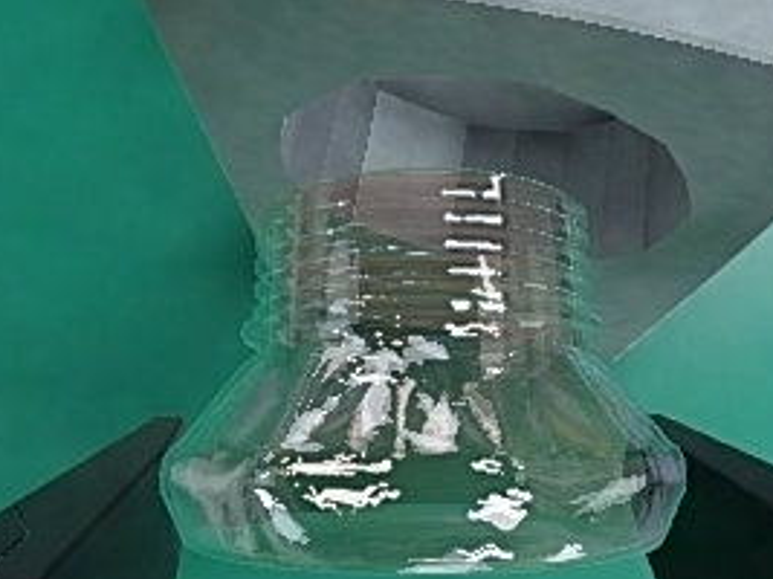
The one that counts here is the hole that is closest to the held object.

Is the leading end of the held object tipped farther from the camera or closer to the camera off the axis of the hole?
Closer
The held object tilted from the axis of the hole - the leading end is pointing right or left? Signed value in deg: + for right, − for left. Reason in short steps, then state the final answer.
Leading end at x=421, y=223
30 mm back along its center line: x=423, y=450
If it were straight, that would be at x=381, y=445
The difference has a component of 42.8 px right
At about 7.92 px/mm, that's 42.8 / 7.92 = 5.4 mm
Its rear end leans asin(5.4 / 30) = 10° that way, so its leading end points left
Answer: -10
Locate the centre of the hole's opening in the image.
x=482, y=188
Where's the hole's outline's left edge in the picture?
x=277, y=157
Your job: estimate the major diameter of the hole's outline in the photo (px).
415 px
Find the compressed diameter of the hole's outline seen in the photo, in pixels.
181 px
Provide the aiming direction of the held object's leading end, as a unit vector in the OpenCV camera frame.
[0.00, -0.99, 0.15]
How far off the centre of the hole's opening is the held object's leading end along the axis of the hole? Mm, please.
6.0 mm
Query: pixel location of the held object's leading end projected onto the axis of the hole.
x=476, y=229
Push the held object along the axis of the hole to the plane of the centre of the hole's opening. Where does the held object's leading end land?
x=428, y=183
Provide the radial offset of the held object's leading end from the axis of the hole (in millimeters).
7.4 mm
